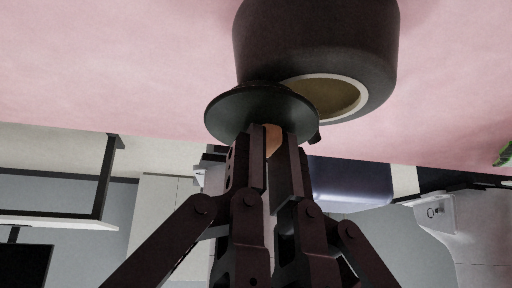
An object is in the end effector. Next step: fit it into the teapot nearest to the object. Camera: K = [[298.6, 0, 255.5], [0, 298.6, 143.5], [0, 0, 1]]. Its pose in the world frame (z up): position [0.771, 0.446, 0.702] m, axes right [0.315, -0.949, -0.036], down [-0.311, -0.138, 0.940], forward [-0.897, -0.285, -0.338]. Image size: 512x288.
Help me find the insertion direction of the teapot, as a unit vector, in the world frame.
[0.00, 0.00, -1.00]

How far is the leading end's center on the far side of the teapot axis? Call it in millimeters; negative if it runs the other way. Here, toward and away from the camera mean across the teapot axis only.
-8

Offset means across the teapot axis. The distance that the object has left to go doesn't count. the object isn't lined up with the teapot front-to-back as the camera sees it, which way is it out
forward, toward the camera

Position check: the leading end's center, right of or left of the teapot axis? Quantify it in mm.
Left, 29 mm

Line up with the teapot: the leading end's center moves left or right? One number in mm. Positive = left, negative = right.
-29

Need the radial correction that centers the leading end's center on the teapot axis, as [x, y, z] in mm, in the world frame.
[4.2, -29.8, 0.0]

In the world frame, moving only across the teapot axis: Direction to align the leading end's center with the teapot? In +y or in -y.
-y

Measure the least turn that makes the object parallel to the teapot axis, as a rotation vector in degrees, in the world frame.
[3, -9, 0]

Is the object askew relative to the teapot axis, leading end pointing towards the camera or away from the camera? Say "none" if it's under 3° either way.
Away
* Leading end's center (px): [261, 105]
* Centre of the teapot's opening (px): [314, 102]
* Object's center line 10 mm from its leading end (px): [261, 121]
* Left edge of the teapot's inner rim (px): [269, 103]
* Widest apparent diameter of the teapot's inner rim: 92 px
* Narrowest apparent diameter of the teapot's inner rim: 42 px
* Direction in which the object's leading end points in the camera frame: [0.04, -0.88, 0.48]
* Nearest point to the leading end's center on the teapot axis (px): [314, 111]
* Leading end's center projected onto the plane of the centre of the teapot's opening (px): [262, 96]
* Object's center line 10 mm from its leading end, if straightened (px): [261, 122]
